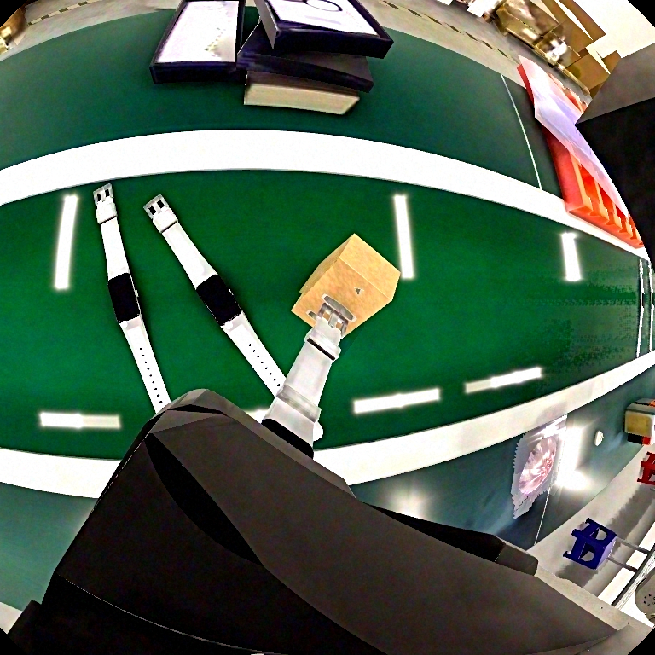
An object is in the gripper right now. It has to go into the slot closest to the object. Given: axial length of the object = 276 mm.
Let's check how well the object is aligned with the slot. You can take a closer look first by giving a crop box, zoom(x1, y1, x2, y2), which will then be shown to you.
zoom(230, 270, 390, 430)
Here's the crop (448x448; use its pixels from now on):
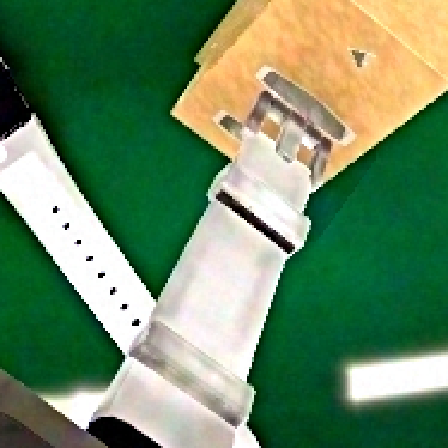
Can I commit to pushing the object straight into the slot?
No. Tilt the object's tail end 14° away from the camera, pivoting on its leading end. Then guide it straight in.
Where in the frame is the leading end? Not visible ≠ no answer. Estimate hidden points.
(298, 117)
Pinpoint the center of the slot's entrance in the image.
(307, 105)
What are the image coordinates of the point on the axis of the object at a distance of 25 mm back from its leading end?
(270, 176)
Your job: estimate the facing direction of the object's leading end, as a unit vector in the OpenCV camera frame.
[0.25, -0.52, 0.82]
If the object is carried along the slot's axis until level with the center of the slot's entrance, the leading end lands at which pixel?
(305, 102)
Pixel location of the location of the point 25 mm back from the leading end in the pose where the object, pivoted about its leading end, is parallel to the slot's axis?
(258, 194)
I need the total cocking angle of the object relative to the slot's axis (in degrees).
14
